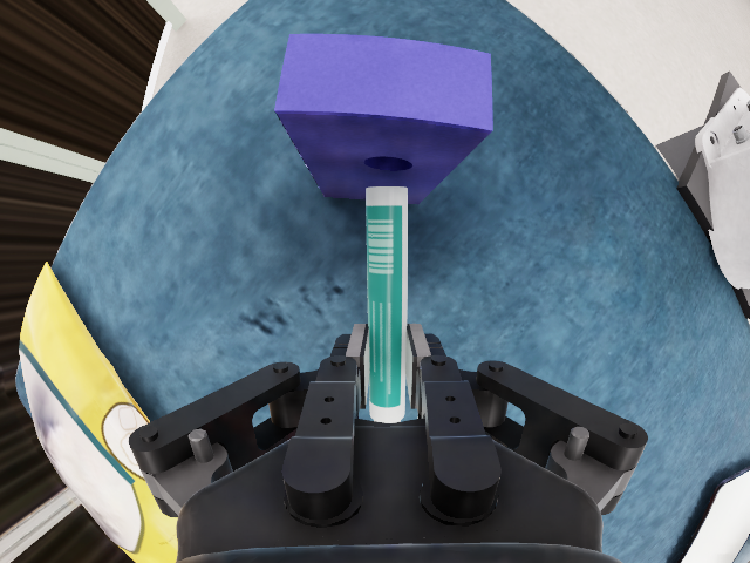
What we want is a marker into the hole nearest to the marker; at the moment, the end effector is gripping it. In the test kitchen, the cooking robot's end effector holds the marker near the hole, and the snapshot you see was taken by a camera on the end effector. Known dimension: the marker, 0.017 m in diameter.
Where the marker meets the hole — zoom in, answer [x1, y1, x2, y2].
[250, 80, 520, 350]
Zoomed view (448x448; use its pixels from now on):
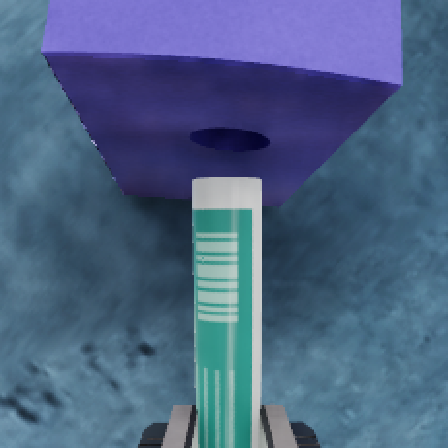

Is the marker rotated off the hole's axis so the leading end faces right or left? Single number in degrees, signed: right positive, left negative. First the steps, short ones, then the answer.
Leading end at (226, 179)
50 mm back along its center line: (228, 377)
If it were straight, that would be at (210, 382)
The difference has a component of 17.1 px right
At about 3.98 px/mm, that's 17.1 / 3.98 = 4.3 mm
Its back end leans asin(4.3 / 50) = 5° that way, so its leading end points left
=> -5

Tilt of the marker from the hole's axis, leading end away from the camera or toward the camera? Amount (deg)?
toward, 9°

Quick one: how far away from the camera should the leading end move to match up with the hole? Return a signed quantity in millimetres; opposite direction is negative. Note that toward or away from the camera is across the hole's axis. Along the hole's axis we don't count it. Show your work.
Leading end at (226, 179), hole at (229, 140)
Gap along the axis ≈ 6.7 mm
Pushed straight in, it lands at (228, 153)
Its miss has a component of 13.0 px away from the camera
Scale that way ≈ 1.13 px/mm
Offset = 13.0 / 1.13 = 11.5 mm
=> -11.5
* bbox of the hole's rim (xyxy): [188, 127, 269, 151]
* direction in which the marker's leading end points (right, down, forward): [-0.01, -0.98, -0.21]
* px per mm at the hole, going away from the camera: 1.2
